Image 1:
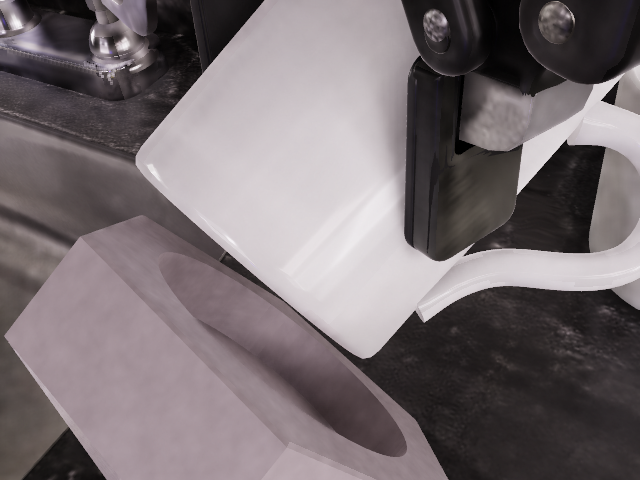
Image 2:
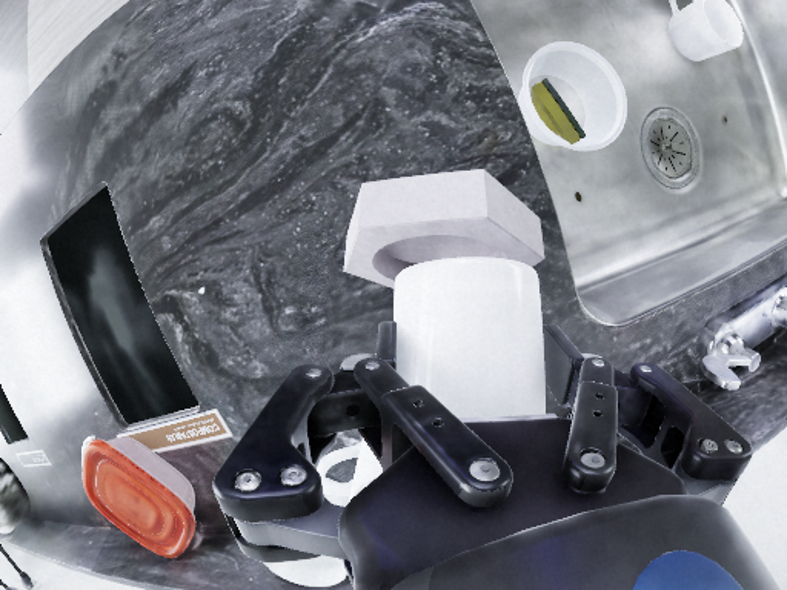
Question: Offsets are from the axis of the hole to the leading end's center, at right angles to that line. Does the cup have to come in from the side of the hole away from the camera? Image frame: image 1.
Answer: No
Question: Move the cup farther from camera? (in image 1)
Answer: Yes
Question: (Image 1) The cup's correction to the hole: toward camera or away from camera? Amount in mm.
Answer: Away from camera, 4.7 mm.
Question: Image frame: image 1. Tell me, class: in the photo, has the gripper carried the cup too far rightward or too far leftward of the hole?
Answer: It has carried it too far leftward.
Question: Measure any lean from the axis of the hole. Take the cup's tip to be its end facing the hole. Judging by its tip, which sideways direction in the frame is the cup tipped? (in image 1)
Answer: Left
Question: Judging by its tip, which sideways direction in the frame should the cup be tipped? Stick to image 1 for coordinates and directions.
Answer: Right
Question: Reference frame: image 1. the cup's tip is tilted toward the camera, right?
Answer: yes
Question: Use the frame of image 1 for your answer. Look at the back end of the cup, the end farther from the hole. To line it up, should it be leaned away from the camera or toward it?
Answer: Toward it
